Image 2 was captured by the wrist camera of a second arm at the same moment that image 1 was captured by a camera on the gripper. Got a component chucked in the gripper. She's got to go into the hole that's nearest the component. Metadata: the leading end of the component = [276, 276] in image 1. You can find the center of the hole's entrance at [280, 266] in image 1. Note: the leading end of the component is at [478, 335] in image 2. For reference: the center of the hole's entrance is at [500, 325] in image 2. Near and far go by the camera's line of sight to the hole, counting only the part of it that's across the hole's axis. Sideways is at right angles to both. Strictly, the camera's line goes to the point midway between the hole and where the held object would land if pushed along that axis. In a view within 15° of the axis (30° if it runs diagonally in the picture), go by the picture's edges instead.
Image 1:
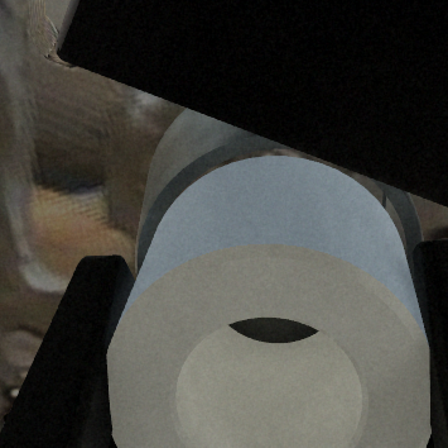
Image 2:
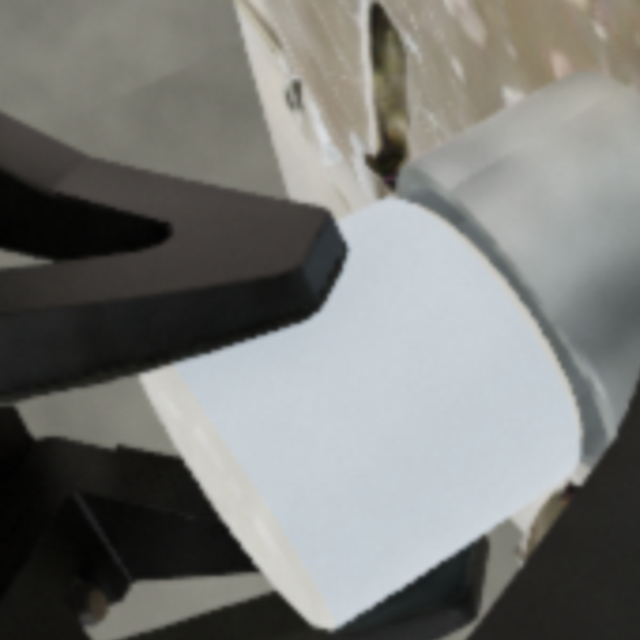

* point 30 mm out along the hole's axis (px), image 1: [294, 405]
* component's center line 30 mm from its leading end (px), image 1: [269, 393]
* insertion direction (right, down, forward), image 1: [-0.03, -0.46, 0.89]
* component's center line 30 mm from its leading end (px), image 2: [234, 474]
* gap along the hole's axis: 3 mm
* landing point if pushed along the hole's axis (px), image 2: [499, 322]
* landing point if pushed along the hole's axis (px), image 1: [276, 265]

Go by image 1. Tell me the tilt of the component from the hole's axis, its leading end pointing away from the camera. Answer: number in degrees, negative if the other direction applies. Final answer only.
7
